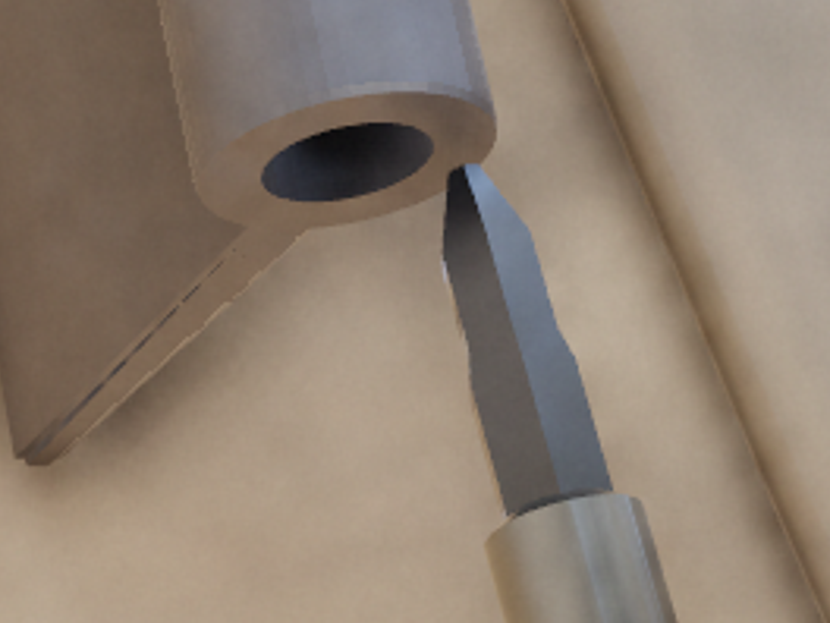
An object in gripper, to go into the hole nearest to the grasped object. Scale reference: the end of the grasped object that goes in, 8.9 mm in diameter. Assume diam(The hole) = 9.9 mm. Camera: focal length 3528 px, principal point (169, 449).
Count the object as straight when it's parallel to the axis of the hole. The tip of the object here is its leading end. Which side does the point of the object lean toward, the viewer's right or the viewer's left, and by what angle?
The viewer's left, 3°

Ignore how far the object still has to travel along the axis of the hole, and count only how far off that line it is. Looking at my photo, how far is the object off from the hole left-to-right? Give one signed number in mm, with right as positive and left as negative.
+6.2 mm
